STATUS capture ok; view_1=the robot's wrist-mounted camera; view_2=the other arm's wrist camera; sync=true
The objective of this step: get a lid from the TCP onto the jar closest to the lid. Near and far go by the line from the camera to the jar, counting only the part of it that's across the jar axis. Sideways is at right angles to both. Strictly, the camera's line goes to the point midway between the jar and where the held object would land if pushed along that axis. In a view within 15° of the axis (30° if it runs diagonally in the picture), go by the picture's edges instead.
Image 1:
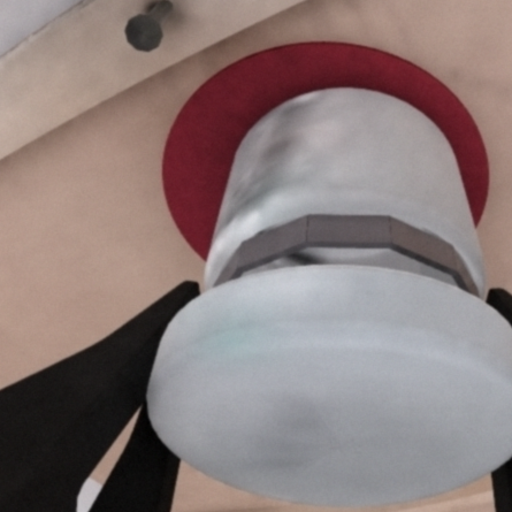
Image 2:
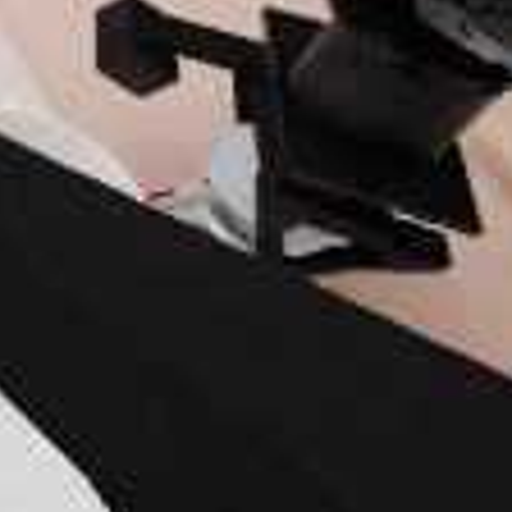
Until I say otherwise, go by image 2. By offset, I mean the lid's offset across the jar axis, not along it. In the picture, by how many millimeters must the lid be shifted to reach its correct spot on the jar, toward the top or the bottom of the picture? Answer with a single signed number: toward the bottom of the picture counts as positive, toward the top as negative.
+6 mm
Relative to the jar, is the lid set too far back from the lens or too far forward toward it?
Too far forward toward the lens, 6 mm.
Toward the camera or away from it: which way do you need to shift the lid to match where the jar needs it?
Away
